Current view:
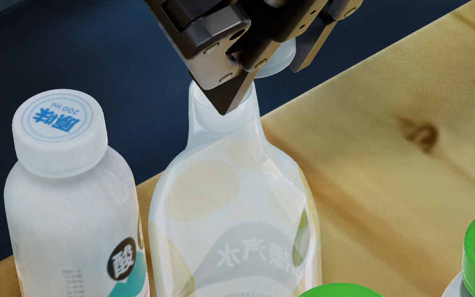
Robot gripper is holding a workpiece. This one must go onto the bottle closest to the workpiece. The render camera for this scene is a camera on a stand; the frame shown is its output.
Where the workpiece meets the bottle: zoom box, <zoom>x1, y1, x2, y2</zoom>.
<zoom>130, 0, 330, 200</zoom>
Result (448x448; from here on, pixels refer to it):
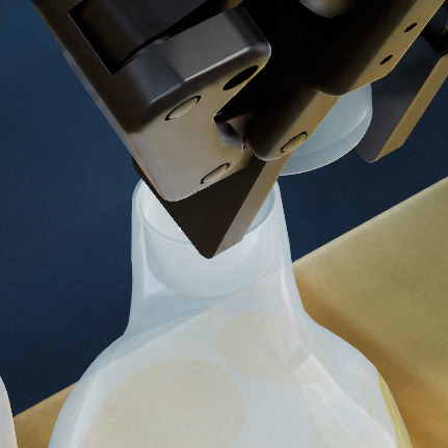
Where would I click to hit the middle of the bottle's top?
[205, 198]
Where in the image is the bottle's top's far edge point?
[202, 149]
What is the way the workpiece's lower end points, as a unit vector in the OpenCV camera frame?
[0.09, 0.75, 0.66]
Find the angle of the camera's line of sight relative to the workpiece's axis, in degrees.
51
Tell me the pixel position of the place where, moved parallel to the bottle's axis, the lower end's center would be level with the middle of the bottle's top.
[285, 196]
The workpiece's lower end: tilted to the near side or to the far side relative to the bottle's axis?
near side
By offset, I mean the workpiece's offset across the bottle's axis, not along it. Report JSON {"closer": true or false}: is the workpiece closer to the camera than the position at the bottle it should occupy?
{"closer": true}
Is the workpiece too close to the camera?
Yes.
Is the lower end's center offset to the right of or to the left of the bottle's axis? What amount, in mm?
13 mm right
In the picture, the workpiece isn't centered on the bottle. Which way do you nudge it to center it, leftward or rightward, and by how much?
Leftward, 13 mm
